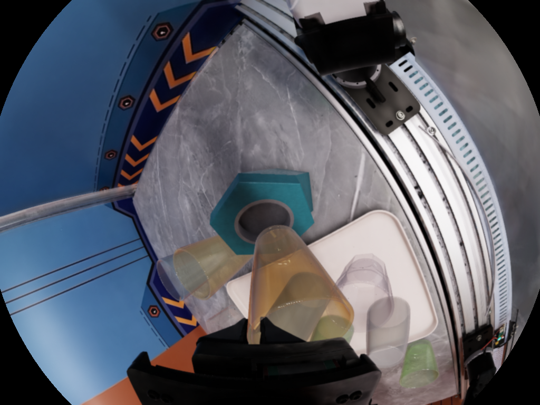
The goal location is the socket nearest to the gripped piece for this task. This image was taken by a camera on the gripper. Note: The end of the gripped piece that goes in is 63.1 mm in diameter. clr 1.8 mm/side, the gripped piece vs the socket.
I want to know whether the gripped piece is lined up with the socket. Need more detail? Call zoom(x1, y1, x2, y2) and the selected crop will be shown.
zoom(140, 150, 390, 400)
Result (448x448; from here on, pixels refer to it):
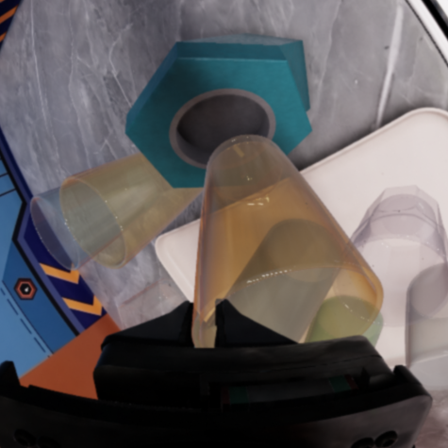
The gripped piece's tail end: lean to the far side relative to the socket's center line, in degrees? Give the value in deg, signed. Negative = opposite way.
-18
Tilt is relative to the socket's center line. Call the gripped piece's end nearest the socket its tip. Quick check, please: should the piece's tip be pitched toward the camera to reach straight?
Yes
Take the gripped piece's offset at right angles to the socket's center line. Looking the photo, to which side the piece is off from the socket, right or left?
Right
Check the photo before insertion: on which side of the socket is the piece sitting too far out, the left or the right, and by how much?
The right, 10 mm
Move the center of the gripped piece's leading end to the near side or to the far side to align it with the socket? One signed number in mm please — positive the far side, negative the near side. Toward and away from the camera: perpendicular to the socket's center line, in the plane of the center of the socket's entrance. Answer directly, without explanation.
-32
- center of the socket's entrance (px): (223, 133)
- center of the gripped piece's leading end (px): (246, 170)
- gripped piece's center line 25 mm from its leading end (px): (251, 188)
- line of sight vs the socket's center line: 43 degrees
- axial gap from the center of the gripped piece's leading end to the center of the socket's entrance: 11 mm
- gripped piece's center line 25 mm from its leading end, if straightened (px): (253, 196)
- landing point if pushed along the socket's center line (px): (243, 159)
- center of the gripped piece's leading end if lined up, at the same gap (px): (225, 143)
